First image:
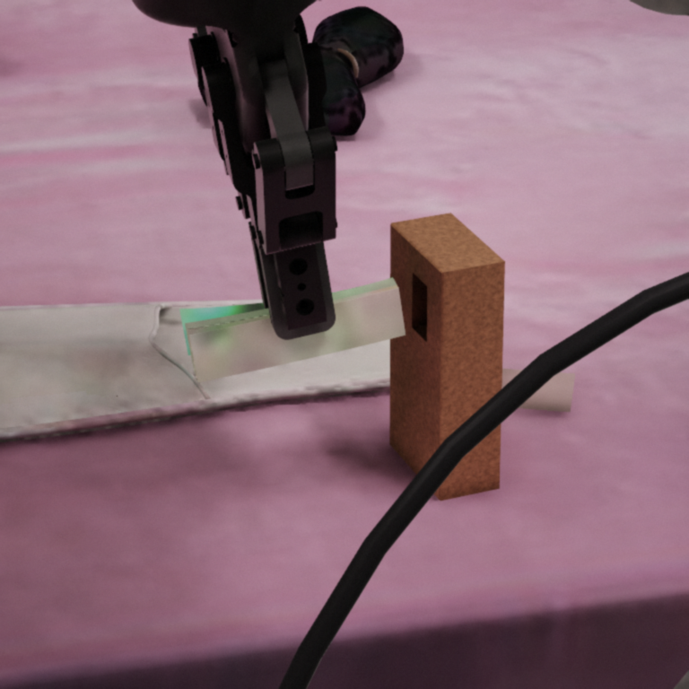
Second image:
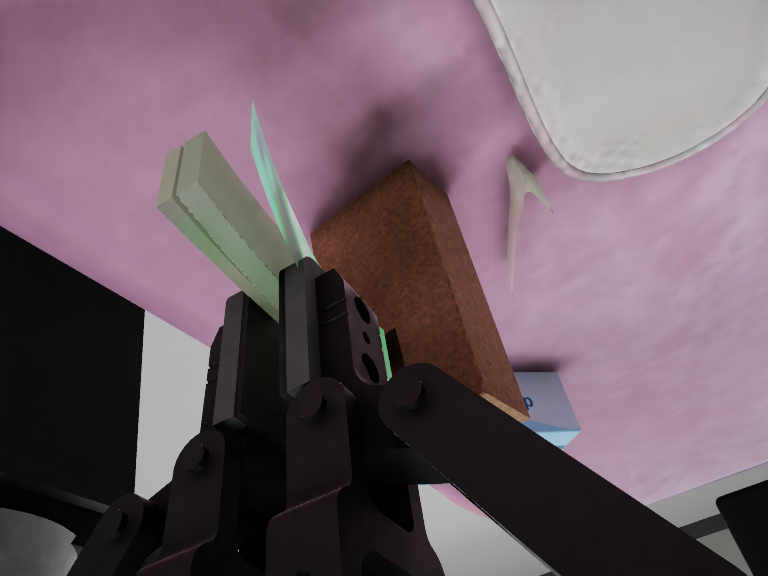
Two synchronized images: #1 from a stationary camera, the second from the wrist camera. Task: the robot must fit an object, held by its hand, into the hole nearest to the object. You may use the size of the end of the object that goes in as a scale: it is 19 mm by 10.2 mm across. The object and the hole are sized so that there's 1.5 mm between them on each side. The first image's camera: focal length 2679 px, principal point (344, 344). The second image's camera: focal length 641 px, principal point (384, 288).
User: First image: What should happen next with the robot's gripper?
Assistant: Swing the object's back end 2.1° toward the top of the picture and 13.1° nearer to the camera, pivoting on its leading end. Shift the object 1.7 mm toward the bottom of the picture. Then push it straight in.
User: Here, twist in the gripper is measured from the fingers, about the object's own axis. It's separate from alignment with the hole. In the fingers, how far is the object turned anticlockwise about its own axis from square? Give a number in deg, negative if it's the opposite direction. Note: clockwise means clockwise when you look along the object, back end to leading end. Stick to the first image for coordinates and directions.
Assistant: 1.1
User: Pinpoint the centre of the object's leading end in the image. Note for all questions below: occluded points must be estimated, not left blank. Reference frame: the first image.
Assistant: (399, 306)
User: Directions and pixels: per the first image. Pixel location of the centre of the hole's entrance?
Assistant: (419, 307)
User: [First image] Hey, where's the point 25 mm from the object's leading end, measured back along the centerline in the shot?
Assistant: (331, 321)
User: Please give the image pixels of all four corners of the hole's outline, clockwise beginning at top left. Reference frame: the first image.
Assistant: (412, 272), (427, 286), (426, 342), (411, 327)
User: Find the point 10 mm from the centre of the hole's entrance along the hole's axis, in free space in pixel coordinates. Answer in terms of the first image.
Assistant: (393, 311)
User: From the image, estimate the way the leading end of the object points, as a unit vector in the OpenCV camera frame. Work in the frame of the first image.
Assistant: [0.97, -0.21, 0.11]
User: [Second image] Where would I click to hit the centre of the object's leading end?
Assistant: (373, 362)
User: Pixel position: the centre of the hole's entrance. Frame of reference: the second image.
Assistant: (385, 369)
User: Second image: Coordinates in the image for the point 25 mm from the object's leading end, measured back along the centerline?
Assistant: (323, 310)
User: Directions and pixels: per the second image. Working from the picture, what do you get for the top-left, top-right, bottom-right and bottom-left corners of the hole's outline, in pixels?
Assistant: (361, 348), (395, 327), (411, 392), (374, 413)
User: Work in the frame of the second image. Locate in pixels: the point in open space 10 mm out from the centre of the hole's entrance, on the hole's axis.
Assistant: (362, 357)
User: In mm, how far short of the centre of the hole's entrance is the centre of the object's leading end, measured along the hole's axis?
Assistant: 7.3 mm
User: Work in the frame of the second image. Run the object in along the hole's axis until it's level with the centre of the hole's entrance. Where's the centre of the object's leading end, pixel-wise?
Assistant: (389, 370)
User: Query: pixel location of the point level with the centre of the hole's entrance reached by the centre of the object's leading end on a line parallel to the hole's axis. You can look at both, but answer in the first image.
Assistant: (418, 302)
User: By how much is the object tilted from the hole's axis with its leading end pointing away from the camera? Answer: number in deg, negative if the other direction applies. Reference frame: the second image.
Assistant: 1.0
